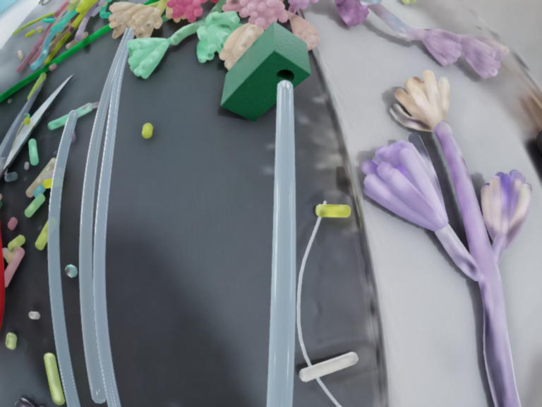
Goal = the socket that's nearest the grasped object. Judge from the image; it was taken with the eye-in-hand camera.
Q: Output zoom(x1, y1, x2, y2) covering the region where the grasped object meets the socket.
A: zoom(250, 50, 350, 150)
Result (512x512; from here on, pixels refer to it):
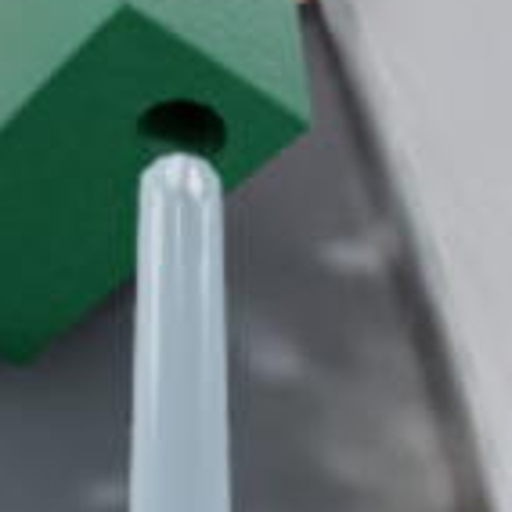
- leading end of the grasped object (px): (179, 170)
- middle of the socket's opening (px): (180, 134)
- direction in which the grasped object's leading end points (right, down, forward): [0.03, -0.89, 0.45]
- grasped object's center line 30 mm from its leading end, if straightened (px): (186, 450)
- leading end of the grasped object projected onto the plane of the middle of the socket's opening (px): (179, 141)
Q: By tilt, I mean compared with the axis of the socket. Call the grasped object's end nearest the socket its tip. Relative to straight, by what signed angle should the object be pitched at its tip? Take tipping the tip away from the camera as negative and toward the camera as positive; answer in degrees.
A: +4°
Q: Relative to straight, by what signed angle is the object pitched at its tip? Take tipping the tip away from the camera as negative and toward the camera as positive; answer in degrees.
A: -4°
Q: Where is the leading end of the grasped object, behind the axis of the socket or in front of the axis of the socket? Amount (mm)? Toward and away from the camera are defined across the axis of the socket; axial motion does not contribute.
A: behind, 1 mm
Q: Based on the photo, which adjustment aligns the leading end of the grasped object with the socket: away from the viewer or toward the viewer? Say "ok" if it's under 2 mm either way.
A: ok
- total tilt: 4°
